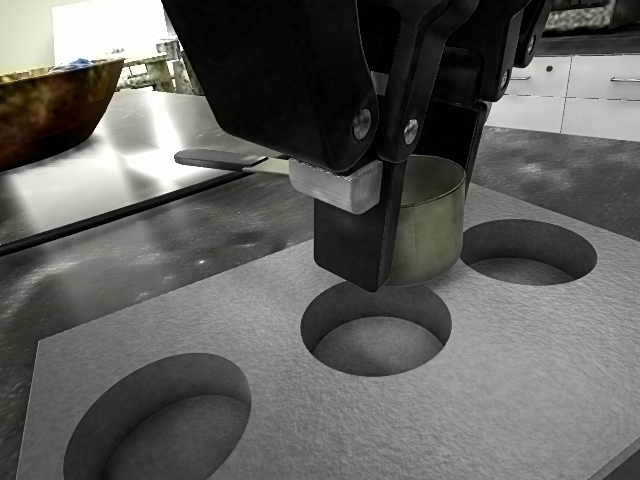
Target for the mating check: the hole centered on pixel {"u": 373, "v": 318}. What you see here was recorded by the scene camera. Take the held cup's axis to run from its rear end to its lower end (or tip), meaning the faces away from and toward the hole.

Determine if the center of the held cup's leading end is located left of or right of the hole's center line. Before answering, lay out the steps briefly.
Lower end at (397, 257), hole at (373, 318)
Gap along the axis ≈ 4.2 mm
Pushed straight in, it lands at (397, 268)
Its miss has a component of 27.4 px right
Scale that way ≈ 3.31 px/mm
Offset = 27.4 / 3.31 = 8.3 mm
Final answer: Right
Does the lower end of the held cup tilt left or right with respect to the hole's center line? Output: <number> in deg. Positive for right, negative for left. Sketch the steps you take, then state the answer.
Lower end at (397, 257)
10 mm back along its center line: (395, 230)
If it were straight, that would be at (396, 230)
The difference has a component of 0.7 px left
At about 3.24 px/mm, that's 0.7 / 3.24 = 0.2 mm
Its rear end leans asin(0.2 / 10) = 1° that way, so its lower end points right
Final answer: 1
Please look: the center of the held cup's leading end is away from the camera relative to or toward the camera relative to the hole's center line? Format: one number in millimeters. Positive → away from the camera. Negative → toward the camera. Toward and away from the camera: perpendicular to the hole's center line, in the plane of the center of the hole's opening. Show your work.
Lower end at (397, 257), hole at (373, 318)
Gap along the axis ≈ 4.2 mm
Pushed straight in, it lands at (397, 268)
Its miss has a component of 48.9 px away from the camera
Scale that way ≈ 1.98 px/mm
Offset = 48.9 / 1.98 = 24.7 mm
Final answer: 24.7
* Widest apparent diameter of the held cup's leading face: 115 px
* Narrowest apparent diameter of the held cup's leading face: 60 px
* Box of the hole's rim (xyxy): [300, 276, 451, 376]
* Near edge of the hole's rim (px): (375, 376)
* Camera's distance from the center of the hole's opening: 11.8 cm
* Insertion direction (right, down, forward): [0.13, 0.87, 0.48]
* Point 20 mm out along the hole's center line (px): (368, 258)
